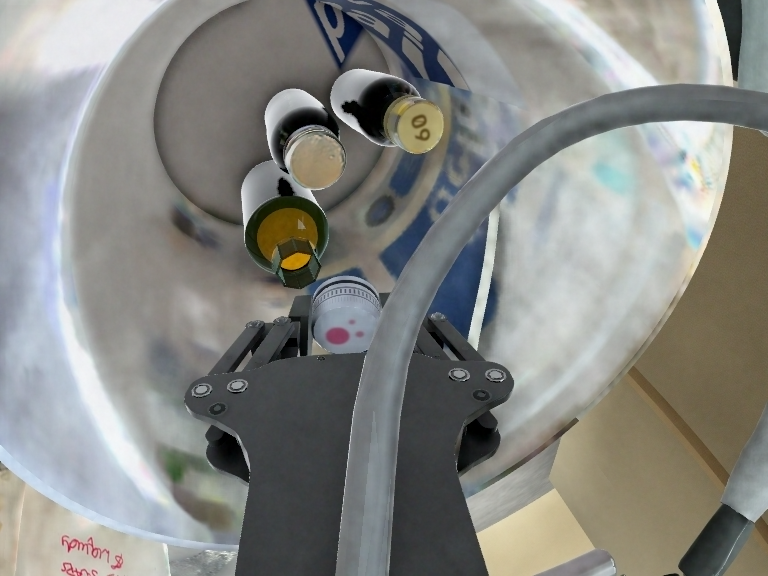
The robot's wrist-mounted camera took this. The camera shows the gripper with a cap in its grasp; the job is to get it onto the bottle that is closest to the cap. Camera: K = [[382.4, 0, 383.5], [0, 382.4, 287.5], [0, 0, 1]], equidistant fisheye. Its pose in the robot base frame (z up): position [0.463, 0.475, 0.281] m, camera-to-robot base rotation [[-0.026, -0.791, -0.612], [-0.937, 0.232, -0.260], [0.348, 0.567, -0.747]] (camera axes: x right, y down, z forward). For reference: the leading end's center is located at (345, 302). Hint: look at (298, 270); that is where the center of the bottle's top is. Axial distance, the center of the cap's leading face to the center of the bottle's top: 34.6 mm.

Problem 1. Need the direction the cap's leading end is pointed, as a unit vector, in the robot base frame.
[-0.01, -0.26, -0.97]

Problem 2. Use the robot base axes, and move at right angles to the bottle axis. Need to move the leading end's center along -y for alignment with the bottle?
no

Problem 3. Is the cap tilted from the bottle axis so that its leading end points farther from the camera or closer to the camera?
farther

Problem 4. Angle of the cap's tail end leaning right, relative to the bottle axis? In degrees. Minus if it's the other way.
-15

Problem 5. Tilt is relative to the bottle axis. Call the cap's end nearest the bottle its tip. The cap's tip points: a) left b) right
b

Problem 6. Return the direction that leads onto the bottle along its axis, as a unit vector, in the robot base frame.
[0.00, 0.00, -1.00]

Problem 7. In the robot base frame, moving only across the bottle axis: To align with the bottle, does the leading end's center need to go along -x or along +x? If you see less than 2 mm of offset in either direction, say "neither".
neither

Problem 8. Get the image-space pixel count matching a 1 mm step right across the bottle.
2.0

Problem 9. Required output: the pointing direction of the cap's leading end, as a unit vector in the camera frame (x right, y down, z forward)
[-0.09, -0.60, 0.79]

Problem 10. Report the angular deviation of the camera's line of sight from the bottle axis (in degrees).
34°

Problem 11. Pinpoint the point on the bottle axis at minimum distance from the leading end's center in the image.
(312, 313)

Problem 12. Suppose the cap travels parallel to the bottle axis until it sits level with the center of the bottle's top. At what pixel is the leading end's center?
(327, 262)
